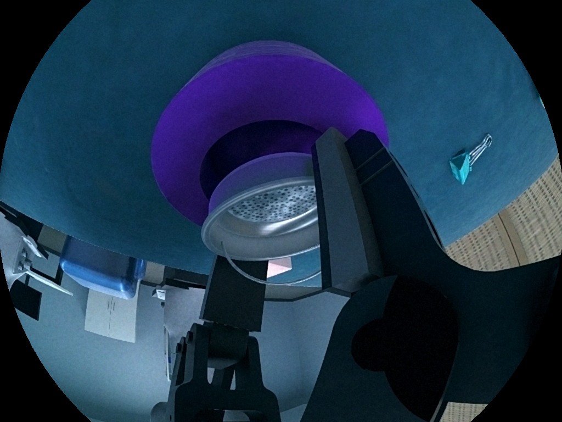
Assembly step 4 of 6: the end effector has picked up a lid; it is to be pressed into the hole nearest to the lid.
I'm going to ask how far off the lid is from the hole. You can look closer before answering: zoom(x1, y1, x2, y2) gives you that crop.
zoom(130, 10, 420, 300)
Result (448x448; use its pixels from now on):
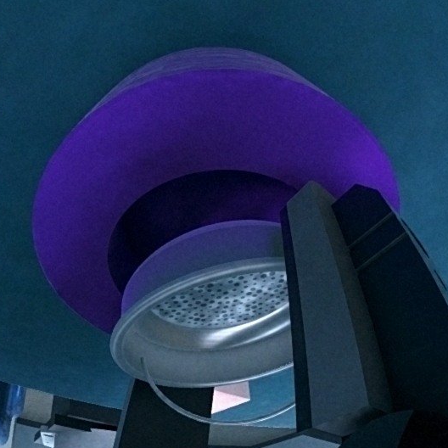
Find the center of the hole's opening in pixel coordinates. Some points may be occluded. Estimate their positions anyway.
(221,270)
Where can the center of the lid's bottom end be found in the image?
(228,286)
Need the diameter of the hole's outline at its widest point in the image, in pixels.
223 px
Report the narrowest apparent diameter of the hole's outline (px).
158 px
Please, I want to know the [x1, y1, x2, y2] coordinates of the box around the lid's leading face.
[133, 214, 317, 330]
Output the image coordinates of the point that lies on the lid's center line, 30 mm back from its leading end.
(258,417)
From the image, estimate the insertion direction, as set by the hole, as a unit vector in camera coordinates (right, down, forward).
[-0.09, -0.82, 0.57]
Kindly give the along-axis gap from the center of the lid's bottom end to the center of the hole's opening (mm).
5.3 mm
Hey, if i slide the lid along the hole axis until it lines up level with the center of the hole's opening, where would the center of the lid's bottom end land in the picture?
(226,269)
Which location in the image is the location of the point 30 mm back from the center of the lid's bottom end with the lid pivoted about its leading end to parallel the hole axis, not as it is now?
(242,417)
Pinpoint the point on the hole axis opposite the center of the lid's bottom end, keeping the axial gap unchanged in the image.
(222,287)
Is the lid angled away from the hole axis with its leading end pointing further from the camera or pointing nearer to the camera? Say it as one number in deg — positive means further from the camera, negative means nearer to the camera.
-5
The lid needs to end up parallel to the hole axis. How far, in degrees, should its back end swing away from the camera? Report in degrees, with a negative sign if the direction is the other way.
-5
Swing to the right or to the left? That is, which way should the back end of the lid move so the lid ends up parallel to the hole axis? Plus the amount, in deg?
left, 6°
